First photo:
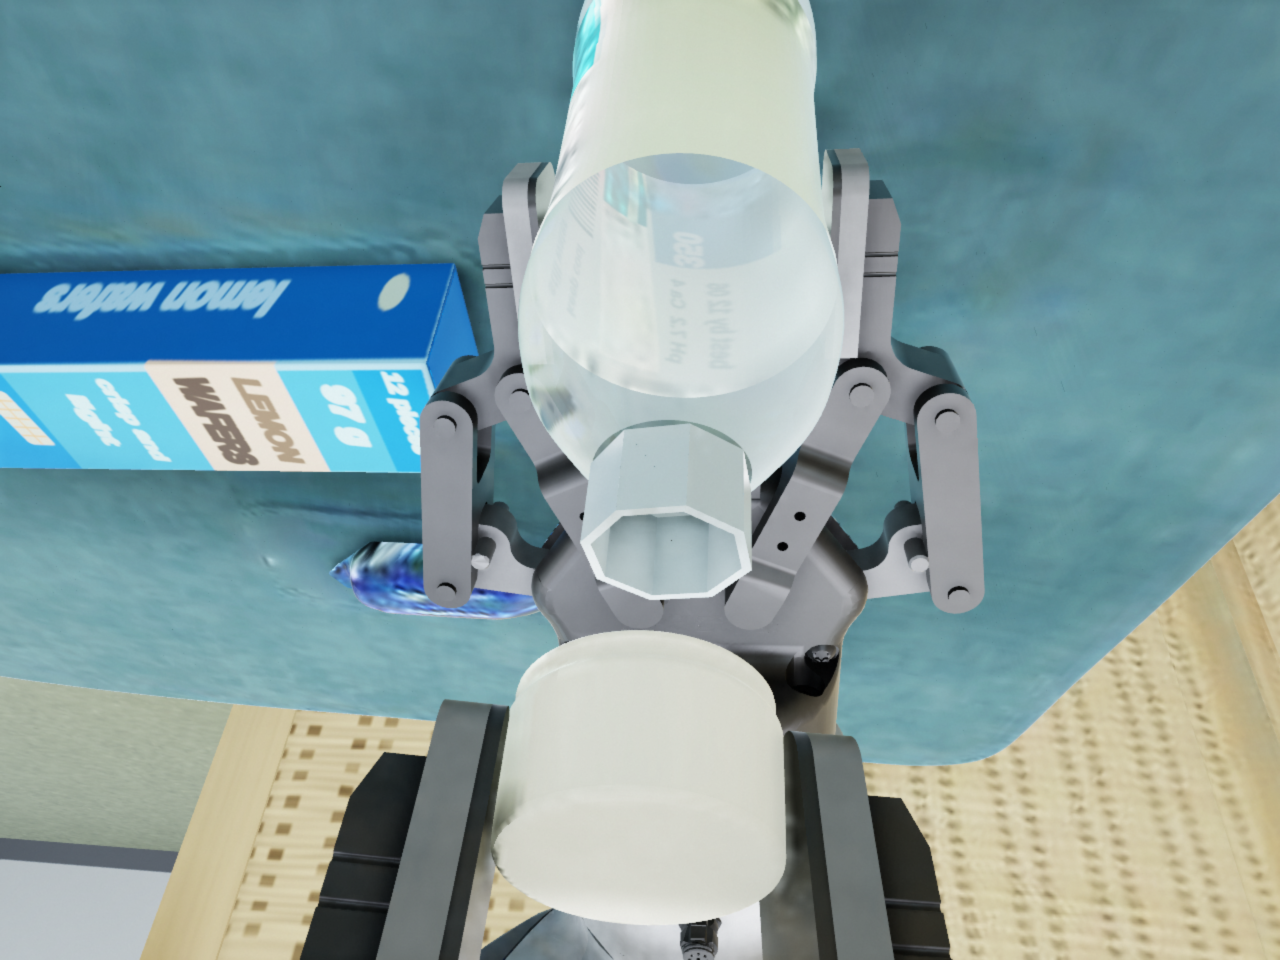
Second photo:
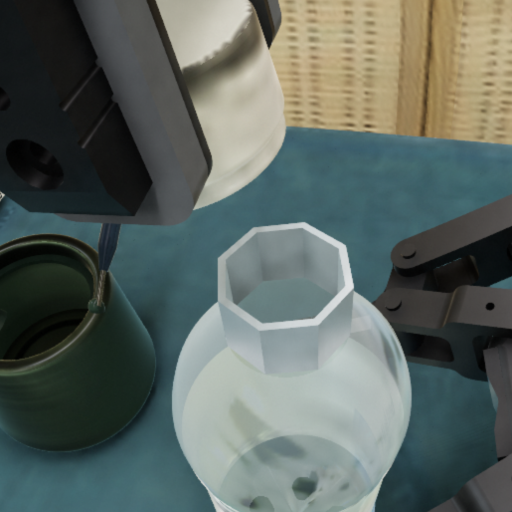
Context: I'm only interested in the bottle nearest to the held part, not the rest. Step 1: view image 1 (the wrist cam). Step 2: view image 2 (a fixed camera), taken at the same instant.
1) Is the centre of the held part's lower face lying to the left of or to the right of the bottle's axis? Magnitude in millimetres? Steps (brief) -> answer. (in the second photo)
Leading end at (187, 146), bottle at (283, 272)
Gap along the axis ≈ 29.5 mm
Pushed straight on, it lands at (214, 273)
Its miss has a component of 69.0 px left
Scale that way ≈ 5.56 px/mm
Offset = 69.0 / 5.56 = 12.4 mm
Final answer: Left, 12.4 mm
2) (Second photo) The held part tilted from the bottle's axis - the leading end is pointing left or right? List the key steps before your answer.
Leading end at (187, 146)
10 mm back along its center line: (165, 90)
If it were straight, that would be at (174, 89)
The difference has a component of 9.7 px left
At about 7.19 px/mm, that's 9.7 / 7.19 = 1.3 mm
Its tail end leans asin(1.3 / 10) = 7° that way, so its leading end points right
Final answer: Right
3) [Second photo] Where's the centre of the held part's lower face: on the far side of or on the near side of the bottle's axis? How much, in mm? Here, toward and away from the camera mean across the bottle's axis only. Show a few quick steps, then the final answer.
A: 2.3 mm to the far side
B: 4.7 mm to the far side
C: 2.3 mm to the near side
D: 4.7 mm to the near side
The second photo: leading end at (187, 146), bottle at (283, 272)
The first photo: leading end at (645, 708), bottle at (666, 556)
Let g be the gap along the axis, d the offset away from the second photo's camera, and s the offset to the right in the second photo
s ≈ -12.4 mm
In the second photo it looks 19.5 mm out along the axis: 0.63 g + 0.77 d + 0.07 s = 19.5
In the first photo it looks 17.6 mm out along the axis: 0.83 g - 0.16 d + 0.53 s = 17.6
Solving: g = 29.6 mm, d = 2.3 mm
Final answer: A
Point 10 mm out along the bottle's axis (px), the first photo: (663, 616)
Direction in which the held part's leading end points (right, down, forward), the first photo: [0.05, -0.68, 0.73]
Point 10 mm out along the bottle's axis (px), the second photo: (280, 234)
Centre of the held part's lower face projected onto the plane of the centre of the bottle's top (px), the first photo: (658, 505)
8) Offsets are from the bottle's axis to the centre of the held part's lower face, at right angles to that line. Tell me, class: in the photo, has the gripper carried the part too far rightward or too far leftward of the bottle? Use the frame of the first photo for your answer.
It has carried it too far leftward.
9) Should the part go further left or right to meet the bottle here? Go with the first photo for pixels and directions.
right
